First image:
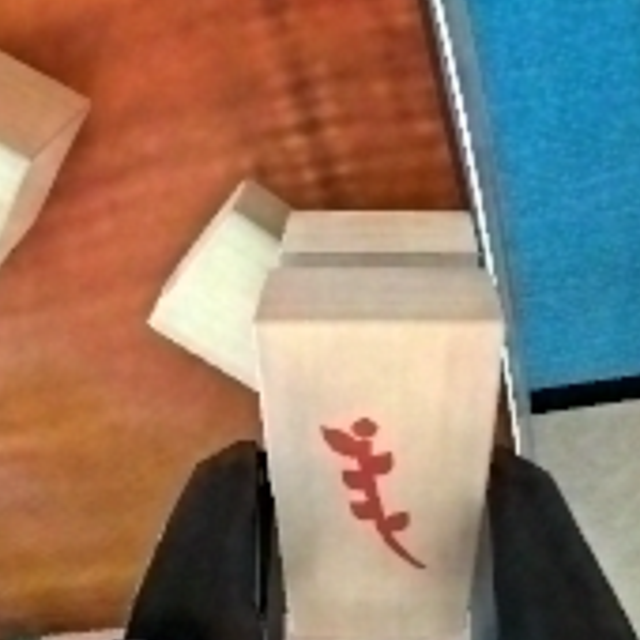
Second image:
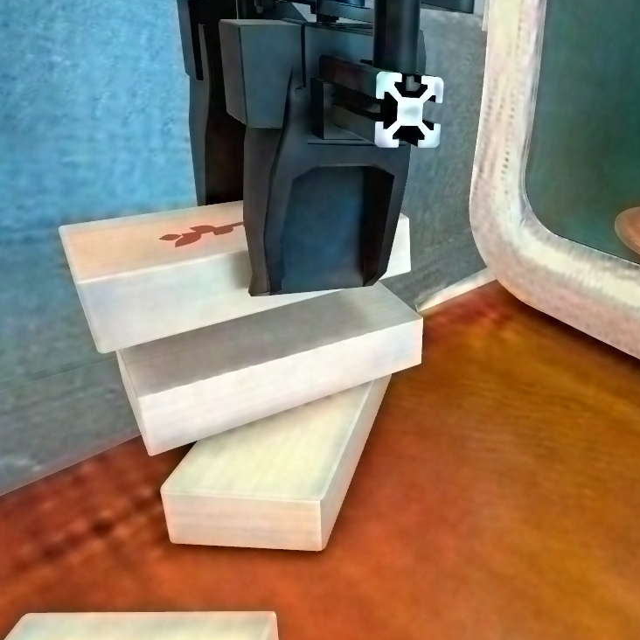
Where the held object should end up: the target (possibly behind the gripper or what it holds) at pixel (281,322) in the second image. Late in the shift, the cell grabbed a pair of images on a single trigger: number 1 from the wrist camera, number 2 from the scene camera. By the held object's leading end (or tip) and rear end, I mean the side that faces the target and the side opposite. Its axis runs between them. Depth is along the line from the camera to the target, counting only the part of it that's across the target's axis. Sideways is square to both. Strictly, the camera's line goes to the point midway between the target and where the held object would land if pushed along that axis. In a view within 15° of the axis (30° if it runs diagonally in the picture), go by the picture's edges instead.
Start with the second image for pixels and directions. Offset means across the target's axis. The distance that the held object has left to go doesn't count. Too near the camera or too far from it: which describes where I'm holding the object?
Too near the camera.
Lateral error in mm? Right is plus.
-3.8 mm
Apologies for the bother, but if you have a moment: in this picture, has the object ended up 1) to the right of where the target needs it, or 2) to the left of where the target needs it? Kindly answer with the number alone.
2
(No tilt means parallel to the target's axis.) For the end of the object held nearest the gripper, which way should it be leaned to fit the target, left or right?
right
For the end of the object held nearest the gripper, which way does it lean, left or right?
left
